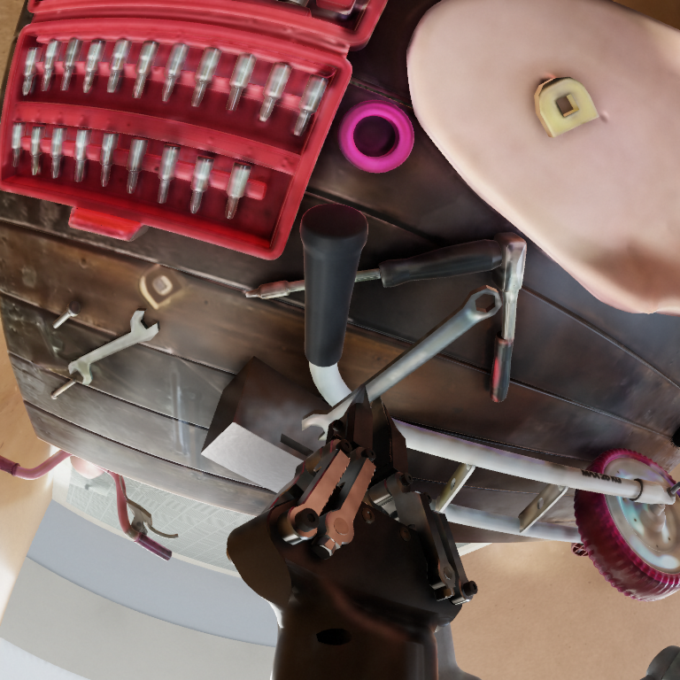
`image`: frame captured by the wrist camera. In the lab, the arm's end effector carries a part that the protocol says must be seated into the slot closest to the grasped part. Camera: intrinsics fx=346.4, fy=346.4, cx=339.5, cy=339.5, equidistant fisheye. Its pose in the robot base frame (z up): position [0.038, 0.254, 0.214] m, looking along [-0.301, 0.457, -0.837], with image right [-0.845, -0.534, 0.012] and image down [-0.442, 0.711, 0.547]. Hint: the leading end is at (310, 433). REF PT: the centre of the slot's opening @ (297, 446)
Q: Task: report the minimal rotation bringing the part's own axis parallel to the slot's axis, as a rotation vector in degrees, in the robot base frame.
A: [6, -1, -2]

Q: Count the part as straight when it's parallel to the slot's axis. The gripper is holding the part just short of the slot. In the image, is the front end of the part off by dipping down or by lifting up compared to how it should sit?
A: up

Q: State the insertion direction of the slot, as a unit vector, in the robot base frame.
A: [0.18, 0.98, 0.00]

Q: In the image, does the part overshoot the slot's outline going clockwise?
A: Yes.

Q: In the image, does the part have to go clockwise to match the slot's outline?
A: No.

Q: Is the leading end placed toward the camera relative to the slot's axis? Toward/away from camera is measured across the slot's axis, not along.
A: No

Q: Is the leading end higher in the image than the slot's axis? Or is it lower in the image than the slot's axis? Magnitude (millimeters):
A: Higher, 1.9 mm

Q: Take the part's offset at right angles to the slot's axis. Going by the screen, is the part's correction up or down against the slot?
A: The correction is down on the screen.

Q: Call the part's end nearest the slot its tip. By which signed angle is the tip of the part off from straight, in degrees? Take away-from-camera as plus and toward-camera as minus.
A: +6°

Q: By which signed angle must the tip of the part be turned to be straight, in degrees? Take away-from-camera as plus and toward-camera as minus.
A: -6°

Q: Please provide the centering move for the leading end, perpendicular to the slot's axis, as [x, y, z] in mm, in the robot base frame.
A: [-0.5, 0.1, 2.6]

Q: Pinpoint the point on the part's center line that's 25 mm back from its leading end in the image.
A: (333, 417)

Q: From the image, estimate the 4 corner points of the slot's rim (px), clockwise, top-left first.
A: (281, 433), (313, 451), (313, 459), (280, 441)

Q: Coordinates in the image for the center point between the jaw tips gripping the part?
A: (368, 390)

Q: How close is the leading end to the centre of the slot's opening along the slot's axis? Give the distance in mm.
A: 14.4 mm

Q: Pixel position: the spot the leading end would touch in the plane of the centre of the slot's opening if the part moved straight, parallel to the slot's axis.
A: (297, 443)
